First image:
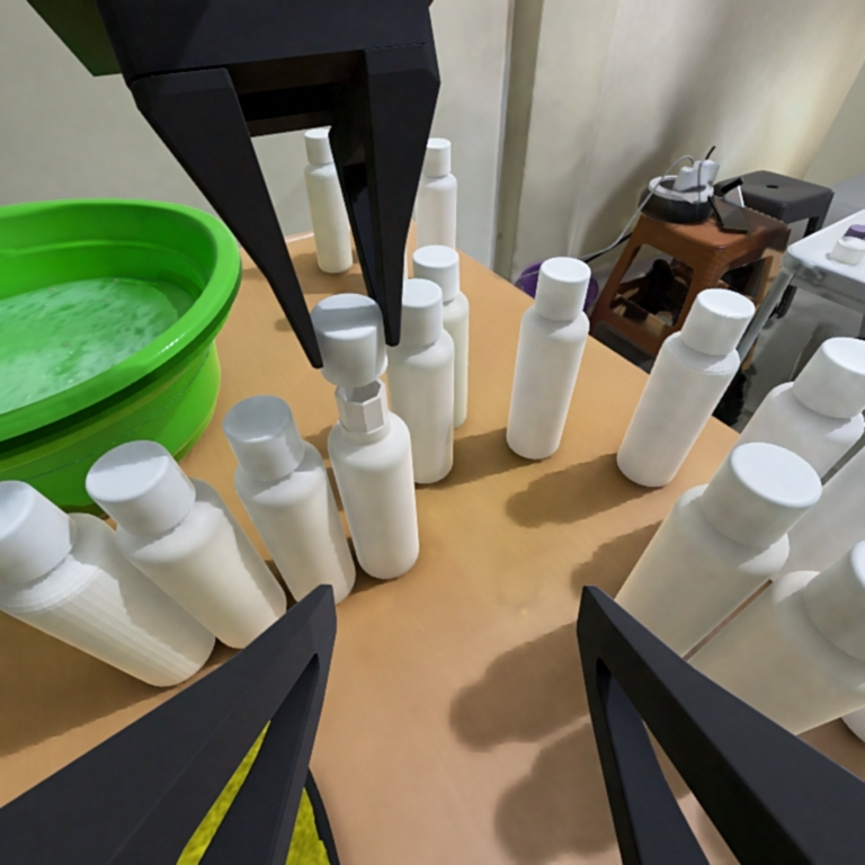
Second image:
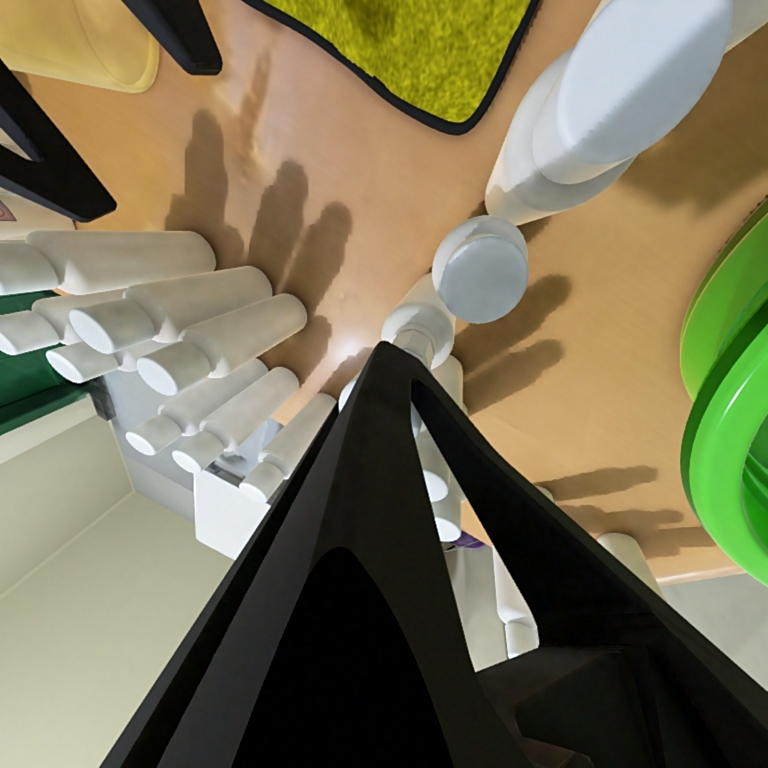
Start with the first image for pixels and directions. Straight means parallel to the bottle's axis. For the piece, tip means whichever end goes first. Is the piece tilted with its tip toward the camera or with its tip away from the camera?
It's tilted 5° with its tip away from the camera.
